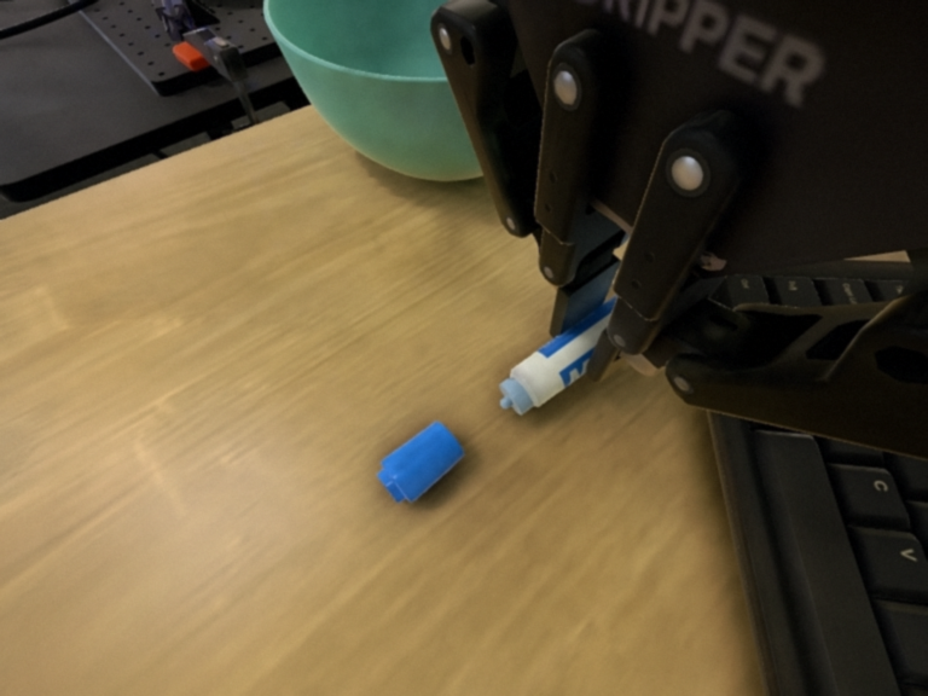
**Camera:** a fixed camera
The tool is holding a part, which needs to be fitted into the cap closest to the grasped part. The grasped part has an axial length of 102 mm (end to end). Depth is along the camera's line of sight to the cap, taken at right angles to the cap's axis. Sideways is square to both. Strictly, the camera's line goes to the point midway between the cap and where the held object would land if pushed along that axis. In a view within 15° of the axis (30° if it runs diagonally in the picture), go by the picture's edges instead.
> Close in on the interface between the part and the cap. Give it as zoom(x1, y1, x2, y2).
zoom(350, 270, 580, 500)
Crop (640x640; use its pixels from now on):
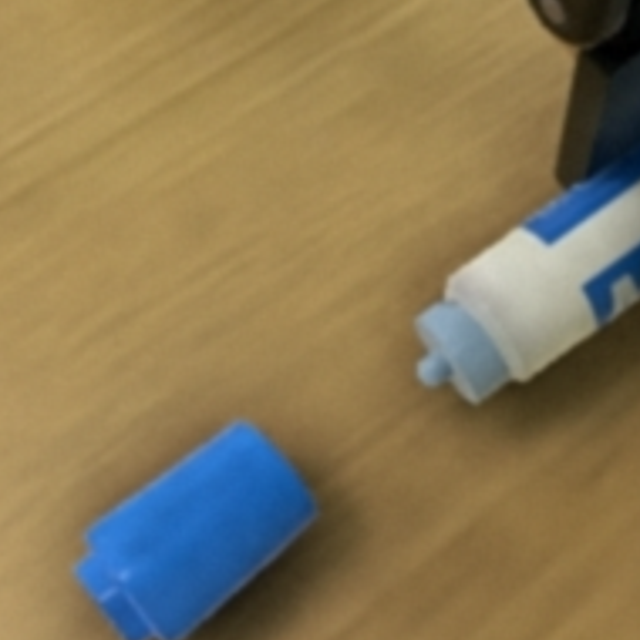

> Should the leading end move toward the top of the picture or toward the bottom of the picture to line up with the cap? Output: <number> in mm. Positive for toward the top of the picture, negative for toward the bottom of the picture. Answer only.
3.4

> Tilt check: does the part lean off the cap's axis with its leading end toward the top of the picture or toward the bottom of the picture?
Up

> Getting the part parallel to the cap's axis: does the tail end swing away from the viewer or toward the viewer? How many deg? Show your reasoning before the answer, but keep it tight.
Leading end at x=420, y=379
30 mm back along its center line: x=597, y=252
If it were straight, that would be at x=571, y=248
The difference has a component of 20.5 px toward the viewer
At about 3.58 px/mm, that's 20.5 / 3.58 = 5.7 mm
Its tail end leans asin(5.7 / 30) = 11° that way, so its leading end points away from the viewer
So: Away, 11°
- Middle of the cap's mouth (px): x=277, y=467
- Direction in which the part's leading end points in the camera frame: [-0.82, 0.56, -0.14]
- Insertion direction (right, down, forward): [-0.75, 0.57, -0.34]
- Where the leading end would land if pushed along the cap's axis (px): x=297, y=486
